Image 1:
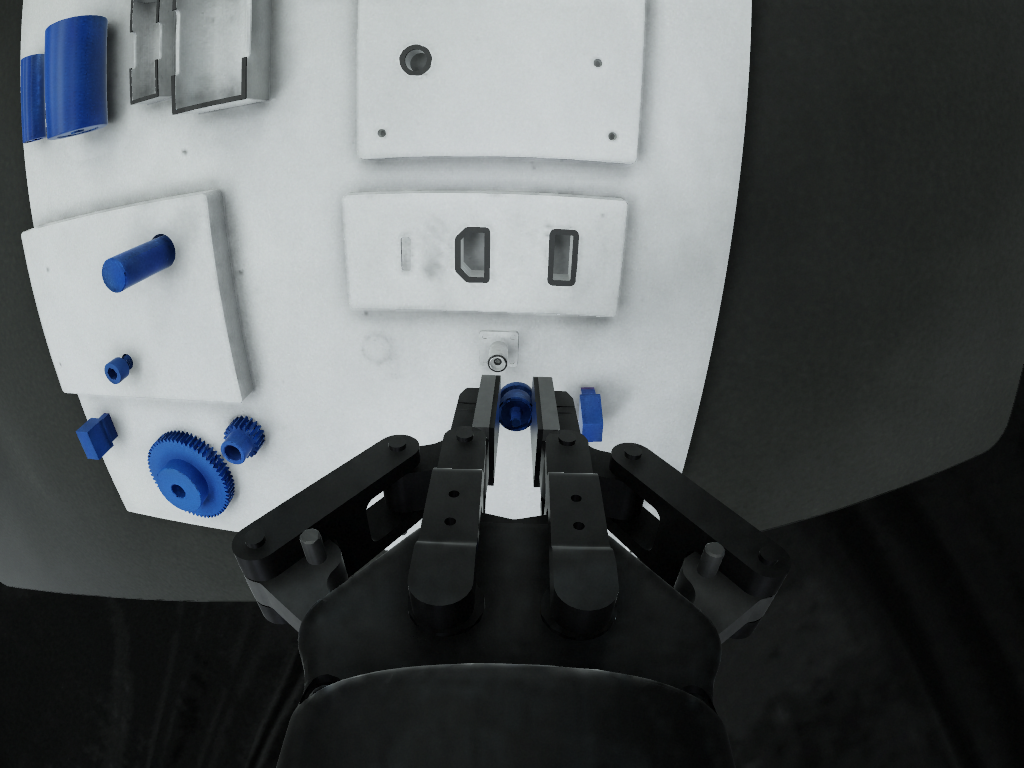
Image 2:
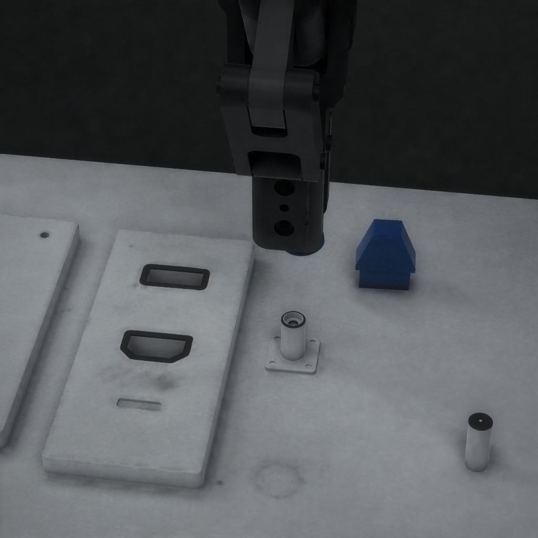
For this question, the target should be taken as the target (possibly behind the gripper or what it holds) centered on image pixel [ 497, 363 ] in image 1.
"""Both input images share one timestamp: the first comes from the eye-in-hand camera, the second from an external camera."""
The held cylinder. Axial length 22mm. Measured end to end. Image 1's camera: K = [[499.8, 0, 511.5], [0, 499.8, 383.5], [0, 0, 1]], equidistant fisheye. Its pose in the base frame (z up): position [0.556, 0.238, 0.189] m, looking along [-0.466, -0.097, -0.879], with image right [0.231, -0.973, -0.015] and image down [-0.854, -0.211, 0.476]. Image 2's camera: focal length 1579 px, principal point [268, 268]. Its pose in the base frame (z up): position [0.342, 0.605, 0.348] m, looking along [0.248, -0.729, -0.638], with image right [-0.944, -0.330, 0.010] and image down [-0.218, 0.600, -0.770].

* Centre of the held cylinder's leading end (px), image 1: [516, 398]
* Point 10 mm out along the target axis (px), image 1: [496, 374]
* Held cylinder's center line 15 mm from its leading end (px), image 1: [516, 414]
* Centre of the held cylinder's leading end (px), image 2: [303, 243]
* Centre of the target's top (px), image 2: [293, 318]
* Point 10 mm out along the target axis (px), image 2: [293, 296]
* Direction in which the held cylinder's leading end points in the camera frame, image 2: [0.12, 0.77, 0.62]
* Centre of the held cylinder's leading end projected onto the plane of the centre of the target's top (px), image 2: [301, 303]
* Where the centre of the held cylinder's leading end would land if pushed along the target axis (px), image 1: [516, 368]

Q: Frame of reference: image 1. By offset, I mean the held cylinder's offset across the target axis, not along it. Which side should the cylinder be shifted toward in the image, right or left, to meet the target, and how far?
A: Left, 8 mm

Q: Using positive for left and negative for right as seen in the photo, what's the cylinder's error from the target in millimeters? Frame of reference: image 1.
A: -8 mm

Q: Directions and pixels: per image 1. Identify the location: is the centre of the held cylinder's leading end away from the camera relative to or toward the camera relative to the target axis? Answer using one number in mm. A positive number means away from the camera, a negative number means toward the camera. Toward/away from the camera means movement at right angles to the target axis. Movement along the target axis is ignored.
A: 2

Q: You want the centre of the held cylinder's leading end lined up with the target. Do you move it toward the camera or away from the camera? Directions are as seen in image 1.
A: Toward

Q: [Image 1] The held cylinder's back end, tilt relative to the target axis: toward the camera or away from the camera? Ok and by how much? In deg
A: 8 degrees toward
